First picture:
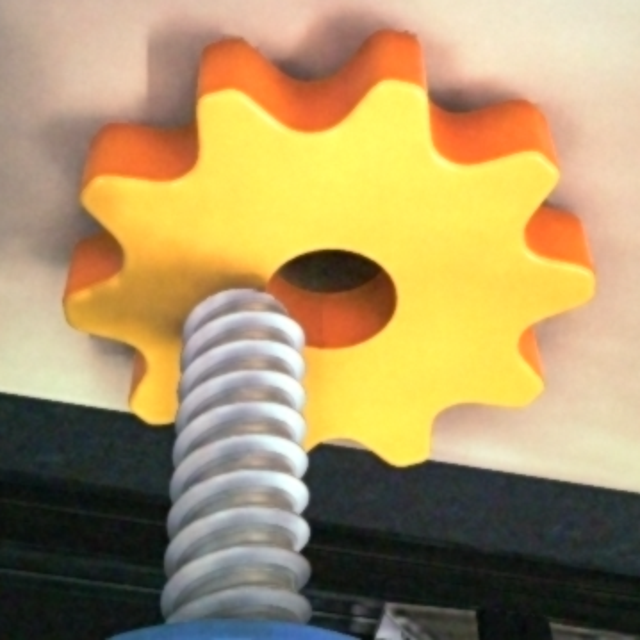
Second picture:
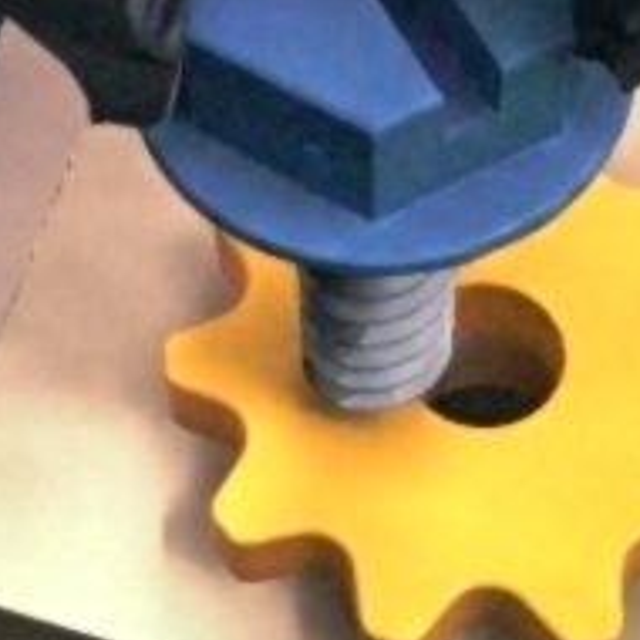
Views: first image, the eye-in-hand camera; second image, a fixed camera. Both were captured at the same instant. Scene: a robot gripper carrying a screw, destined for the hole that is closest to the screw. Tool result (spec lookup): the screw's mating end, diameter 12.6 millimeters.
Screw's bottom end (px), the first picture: [237, 327]
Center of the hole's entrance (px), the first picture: [330, 301]
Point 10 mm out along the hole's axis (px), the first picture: [332, 371]
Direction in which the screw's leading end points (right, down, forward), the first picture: [-0.05, -0.65, 0.76]
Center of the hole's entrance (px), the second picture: [482, 354]
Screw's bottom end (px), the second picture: [369, 359]
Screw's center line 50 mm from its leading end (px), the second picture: [369, 29]
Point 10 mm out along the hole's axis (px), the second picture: [486, 299]
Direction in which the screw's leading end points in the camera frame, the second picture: [0.12, 0.48, 0.87]
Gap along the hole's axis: 1.8 mm
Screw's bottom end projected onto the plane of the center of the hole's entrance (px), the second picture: [369, 368]
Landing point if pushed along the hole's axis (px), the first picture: [238, 315]
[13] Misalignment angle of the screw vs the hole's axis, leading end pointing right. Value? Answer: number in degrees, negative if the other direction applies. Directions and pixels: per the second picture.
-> -1
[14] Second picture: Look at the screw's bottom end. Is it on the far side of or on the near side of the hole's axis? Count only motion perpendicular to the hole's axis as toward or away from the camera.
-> Near side
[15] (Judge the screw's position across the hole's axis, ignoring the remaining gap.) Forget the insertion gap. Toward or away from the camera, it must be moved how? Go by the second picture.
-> Away from the camera
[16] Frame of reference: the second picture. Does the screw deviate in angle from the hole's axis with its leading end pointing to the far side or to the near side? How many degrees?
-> 0°
